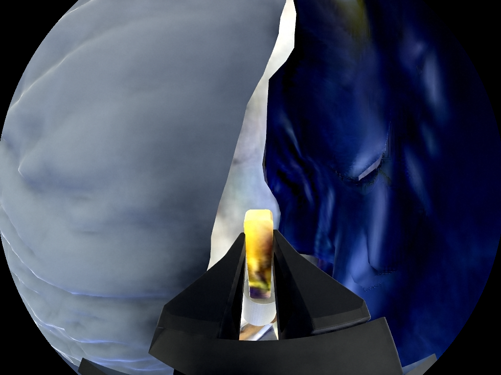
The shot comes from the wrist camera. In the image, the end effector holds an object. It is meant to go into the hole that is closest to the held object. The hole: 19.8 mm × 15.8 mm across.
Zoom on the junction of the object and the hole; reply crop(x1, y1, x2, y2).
crop(220, 220, 320, 320)
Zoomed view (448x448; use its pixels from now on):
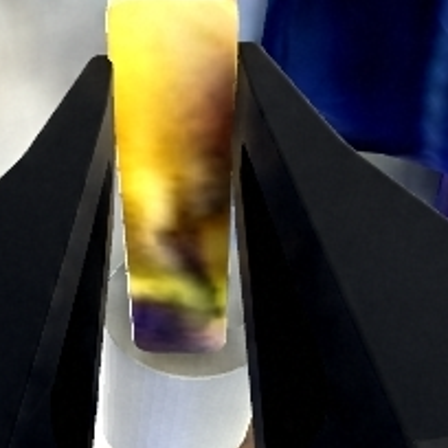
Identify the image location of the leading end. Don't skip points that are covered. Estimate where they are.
[180, 328]
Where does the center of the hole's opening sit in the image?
[192, 304]
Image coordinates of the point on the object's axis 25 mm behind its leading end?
[179, 254]
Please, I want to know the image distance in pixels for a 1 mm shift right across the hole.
4.6
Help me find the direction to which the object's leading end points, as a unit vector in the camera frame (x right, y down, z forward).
[0.05, 0.93, 0.36]
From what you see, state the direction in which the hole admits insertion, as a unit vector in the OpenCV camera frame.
[-0.04, 0.93, 0.36]
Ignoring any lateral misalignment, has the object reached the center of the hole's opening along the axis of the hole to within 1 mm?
no
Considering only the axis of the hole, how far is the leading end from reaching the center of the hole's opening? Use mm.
4.9 mm
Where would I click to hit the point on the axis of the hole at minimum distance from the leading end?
[194, 291]
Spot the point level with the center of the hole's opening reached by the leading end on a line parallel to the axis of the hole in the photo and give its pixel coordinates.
[178, 340]
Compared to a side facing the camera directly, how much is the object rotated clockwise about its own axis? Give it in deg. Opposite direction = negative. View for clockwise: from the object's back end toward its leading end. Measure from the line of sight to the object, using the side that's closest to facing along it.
2
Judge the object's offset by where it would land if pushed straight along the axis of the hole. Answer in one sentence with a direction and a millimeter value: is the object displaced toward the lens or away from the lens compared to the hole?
It is displaced 10.4 mm toward the lens.
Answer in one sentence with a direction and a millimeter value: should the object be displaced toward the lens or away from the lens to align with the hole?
It should be displaced 10.4 mm away from the lens.
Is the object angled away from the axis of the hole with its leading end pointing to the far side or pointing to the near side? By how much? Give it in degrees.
1° to the far side
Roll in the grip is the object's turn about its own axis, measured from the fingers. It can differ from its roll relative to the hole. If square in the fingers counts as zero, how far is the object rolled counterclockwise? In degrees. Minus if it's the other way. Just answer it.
-3
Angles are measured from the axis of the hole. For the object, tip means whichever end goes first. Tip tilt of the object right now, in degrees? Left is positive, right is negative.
-5°
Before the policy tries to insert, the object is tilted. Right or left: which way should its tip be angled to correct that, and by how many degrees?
Left, 5 degrees
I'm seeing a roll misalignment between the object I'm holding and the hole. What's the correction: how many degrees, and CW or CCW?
14° CCW
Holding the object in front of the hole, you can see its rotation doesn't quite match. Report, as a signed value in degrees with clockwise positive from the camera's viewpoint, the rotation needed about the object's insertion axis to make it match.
-14 degrees
